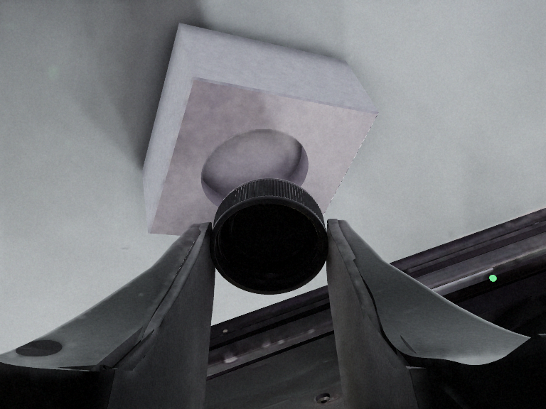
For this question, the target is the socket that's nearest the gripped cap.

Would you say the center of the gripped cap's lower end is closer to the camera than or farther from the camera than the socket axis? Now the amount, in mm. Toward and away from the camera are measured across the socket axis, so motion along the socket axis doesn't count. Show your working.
Leading end at [269, 222], socket at [255, 174]
Gap along the axis ≈ 18.7 mm
Pushed straight in, it lands at [255, 178]
Its miss has a component of 3.8 px farther from the camera
Scale that way ≈ 2.51 px/mm
Offset = 3.8 / 2.51 = 1.5 mm
=> Farther, 1.5 mm
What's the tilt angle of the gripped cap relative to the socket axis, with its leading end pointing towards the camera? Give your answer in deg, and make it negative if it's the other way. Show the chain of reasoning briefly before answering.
If it were straight, the gripped cap would be seen about 47° from end-on
It's seen about 33° from end-on
Its tail end leans 47 - 33 = 14° closer to the camera, so its leading end points farther from the camera
=> -14
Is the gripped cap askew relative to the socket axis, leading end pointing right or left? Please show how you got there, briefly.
Leading end at [269, 222]
10 mm back along its center line: [269, 243]
If it were straight, that would be at [277, 249]
The difference has a component of 6.4 px left
At about 3.87 px/mm, that's 6.4 / 3.87 = 1.7 mm
Its tail end leans asin(1.7 / 10) = 10° that way, so its leading end points right
=> Right
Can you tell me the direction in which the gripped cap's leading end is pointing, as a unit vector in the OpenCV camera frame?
[-0.01, -0.52, 0.85]
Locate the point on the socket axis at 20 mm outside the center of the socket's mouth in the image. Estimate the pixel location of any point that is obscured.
[270, 221]
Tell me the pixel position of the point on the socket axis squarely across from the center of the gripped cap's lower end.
[269, 218]
